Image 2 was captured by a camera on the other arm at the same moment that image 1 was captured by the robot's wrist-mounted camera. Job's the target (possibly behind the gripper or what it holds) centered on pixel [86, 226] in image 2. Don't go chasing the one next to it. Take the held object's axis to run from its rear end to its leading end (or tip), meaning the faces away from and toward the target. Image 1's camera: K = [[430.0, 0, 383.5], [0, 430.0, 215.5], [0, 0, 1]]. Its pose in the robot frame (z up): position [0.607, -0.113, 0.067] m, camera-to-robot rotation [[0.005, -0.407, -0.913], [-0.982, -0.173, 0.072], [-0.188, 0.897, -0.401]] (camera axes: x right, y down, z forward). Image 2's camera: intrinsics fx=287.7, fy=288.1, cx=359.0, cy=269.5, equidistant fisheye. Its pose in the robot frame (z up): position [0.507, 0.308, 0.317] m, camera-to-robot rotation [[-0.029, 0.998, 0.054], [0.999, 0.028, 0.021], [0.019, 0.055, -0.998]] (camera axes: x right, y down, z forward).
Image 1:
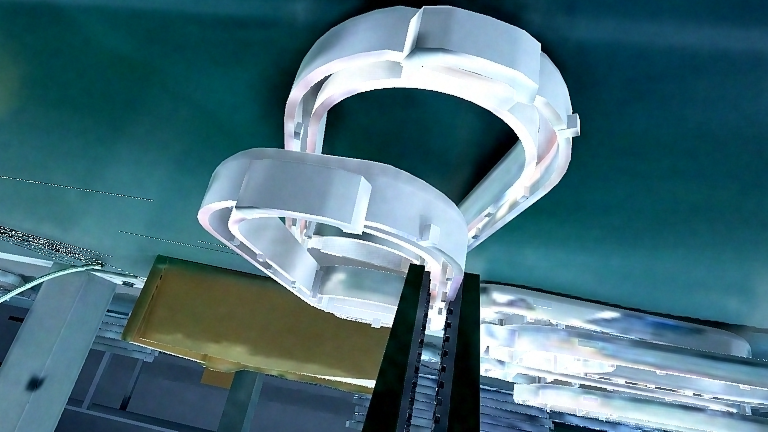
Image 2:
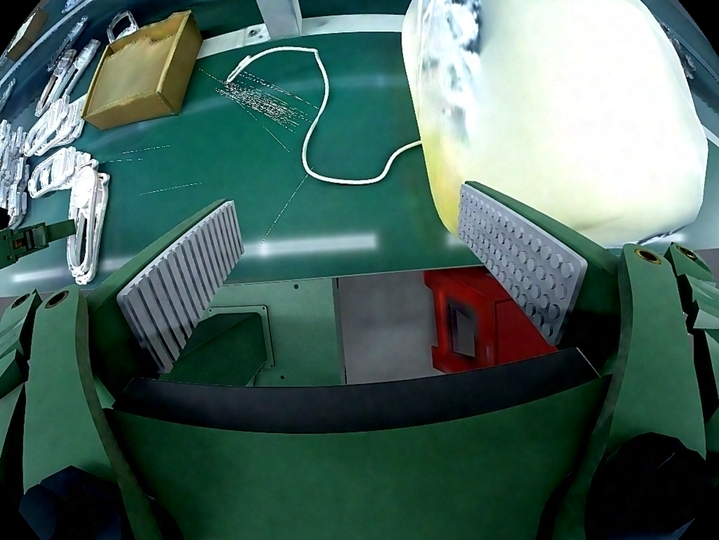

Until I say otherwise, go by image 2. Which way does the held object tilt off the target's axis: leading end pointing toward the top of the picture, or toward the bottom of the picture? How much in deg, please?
3.6° down

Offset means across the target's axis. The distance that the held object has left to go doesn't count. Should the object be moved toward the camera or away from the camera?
away from the camera

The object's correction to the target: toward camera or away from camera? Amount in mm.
Away from camera, 0.8 mm.

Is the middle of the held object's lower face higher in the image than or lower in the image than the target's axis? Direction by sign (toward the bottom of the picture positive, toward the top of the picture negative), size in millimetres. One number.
-11.2

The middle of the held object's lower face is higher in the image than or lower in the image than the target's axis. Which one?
Higher

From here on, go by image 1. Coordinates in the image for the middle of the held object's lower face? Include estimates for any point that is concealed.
(367, 258)

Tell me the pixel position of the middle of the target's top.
(375, 234)

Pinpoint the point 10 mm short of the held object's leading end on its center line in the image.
(362, 285)

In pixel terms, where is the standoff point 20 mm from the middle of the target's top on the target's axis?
(363, 290)

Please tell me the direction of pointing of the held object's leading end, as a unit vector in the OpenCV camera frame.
[0.19, -0.92, 0.34]

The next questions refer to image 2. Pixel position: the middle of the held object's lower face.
(84, 219)

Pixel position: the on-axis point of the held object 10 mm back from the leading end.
(80, 218)

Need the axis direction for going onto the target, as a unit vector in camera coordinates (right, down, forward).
[-0.02, -0.05, 1.00]

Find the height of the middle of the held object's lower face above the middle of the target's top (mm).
5.4

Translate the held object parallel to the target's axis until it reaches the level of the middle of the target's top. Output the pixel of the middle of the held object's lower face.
(87, 219)

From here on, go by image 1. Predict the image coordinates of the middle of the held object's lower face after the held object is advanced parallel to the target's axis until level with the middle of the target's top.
(370, 244)

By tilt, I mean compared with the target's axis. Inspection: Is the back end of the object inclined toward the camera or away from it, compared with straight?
The back end is inclined 3.6° away from the camera.
